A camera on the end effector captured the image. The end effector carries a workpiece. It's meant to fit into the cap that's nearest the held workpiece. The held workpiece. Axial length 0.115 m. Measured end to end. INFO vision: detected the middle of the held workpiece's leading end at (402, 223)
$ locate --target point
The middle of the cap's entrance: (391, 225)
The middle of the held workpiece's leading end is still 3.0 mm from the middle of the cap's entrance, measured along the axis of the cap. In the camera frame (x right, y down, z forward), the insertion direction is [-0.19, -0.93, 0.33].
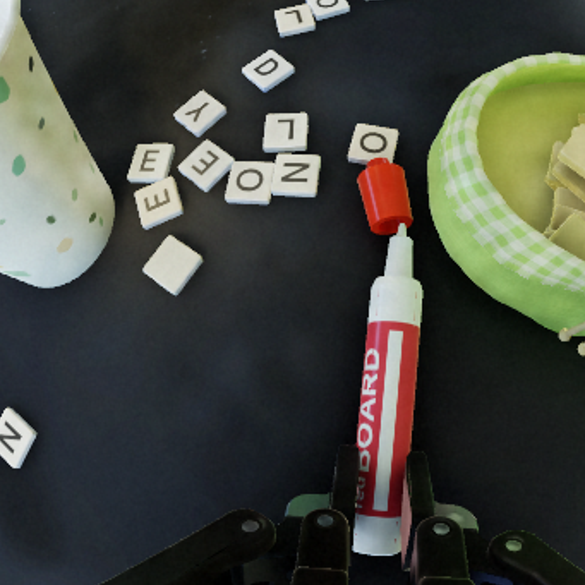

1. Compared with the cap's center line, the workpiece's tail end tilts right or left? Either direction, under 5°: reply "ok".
Left
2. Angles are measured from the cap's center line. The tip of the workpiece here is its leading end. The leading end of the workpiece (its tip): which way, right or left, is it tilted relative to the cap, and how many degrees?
Right, 16°
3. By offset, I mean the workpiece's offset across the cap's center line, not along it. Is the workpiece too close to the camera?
Yes.
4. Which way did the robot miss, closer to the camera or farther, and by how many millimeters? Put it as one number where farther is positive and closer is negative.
-5.9 mm
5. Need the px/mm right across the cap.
2.6
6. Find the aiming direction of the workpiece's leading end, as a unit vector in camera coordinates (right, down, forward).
[0.09, -0.95, 0.29]
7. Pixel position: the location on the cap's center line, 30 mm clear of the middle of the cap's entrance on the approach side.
(408, 300)
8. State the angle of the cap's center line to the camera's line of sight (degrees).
66°
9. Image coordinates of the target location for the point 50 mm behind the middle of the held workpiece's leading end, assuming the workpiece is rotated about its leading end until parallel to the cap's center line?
(433, 357)
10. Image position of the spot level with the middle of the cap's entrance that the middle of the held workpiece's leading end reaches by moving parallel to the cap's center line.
(400, 216)
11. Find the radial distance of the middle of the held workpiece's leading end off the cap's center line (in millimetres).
7.1 mm
